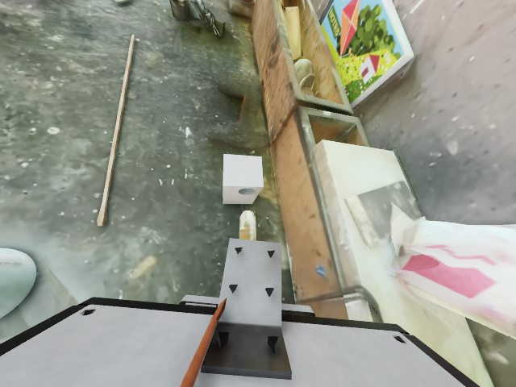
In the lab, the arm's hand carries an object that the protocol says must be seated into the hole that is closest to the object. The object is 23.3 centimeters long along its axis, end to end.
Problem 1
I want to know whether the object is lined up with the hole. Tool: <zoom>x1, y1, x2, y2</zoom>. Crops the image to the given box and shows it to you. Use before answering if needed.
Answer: <zoom>190, 160, 290, 260</zoom>
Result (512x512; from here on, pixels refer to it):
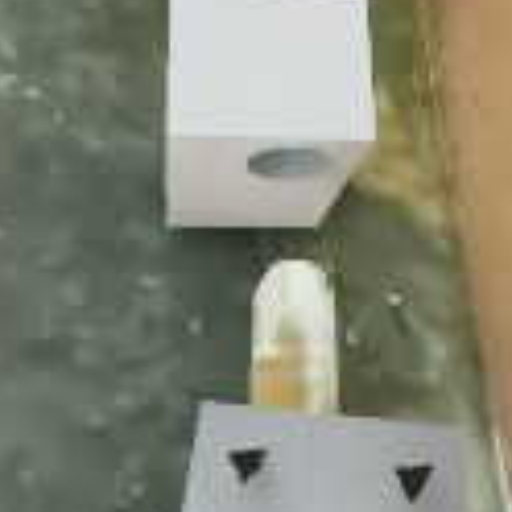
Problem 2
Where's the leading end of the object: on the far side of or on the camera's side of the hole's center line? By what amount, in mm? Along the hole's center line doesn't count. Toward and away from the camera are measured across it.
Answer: Unclear from this view: somewhere between 8 mm to the camera's side and 5 mm to the far side. I'd look again from closer, or from another side.
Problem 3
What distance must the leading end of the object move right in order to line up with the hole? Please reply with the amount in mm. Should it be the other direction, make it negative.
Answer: 0
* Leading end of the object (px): [294, 265]
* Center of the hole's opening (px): [291, 164]
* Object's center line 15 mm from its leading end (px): [294, 330]
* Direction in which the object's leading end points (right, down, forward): [-0.02, -0.95, 0.31]
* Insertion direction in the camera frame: [-0.05, -0.95, 0.32]
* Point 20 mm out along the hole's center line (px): [293, 243]
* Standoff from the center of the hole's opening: 26 mm
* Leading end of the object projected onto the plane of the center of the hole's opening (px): [291, 159]
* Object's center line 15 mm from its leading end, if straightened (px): [296, 330]
